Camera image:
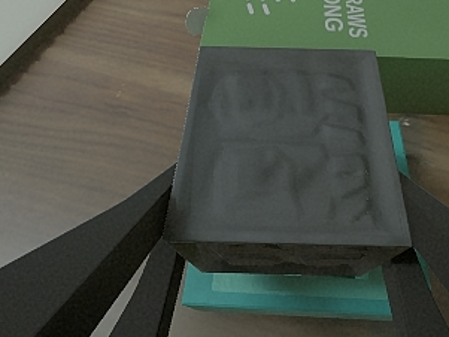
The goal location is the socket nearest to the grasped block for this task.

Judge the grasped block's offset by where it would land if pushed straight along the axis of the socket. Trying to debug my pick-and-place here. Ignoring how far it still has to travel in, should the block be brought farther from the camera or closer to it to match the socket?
Farther
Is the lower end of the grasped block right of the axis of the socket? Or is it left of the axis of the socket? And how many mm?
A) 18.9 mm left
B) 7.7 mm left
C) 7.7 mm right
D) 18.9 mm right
B
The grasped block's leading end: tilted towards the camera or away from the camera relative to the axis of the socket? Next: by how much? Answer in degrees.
Away, 1°
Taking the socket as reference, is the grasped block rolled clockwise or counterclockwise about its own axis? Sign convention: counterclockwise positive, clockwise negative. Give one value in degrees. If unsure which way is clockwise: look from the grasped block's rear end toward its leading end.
1
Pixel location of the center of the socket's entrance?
x=299, y=203
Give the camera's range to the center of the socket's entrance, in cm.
17.0 cm
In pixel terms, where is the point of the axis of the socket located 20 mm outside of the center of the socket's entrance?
x=302, y=188
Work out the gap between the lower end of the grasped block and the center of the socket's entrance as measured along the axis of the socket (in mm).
25.7 mm
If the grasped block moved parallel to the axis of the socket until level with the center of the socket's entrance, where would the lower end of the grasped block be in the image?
x=280, y=210
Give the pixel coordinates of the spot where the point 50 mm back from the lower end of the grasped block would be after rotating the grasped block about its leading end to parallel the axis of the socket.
x=286, y=131
